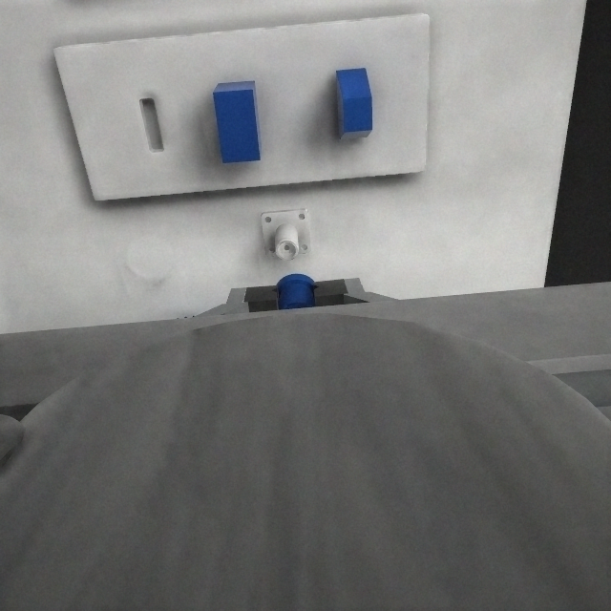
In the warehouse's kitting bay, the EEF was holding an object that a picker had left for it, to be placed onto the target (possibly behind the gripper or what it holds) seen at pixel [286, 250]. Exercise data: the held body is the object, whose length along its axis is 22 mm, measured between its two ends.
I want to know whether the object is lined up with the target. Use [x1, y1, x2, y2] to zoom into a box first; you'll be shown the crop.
[240, 210, 370, 340]
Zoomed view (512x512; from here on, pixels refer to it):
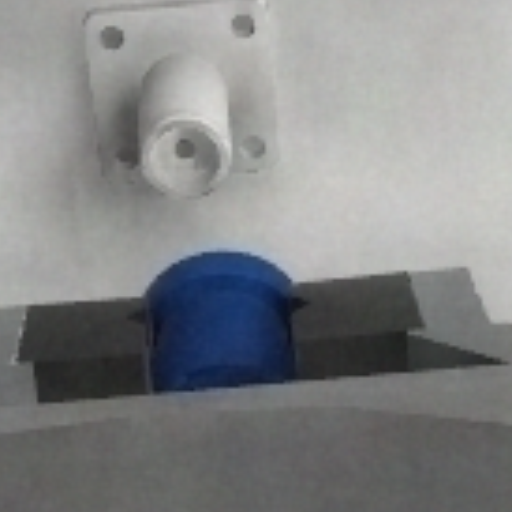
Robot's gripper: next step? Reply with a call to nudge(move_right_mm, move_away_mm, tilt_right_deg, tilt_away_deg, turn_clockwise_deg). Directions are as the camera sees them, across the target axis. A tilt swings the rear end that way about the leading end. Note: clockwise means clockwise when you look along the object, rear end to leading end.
nudge(-2.5, -4.1, -1, -9, 0)
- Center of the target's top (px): [185, 159]
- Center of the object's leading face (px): [221, 314]
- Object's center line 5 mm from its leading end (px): [223, 353]
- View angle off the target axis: 24.6°
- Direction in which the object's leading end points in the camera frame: [-0.05, -0.63, 0.78]
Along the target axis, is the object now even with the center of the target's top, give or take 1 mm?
No
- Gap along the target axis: 21.7 mm
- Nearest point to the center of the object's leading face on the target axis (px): [188, 271]
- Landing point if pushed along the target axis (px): [215, 199]
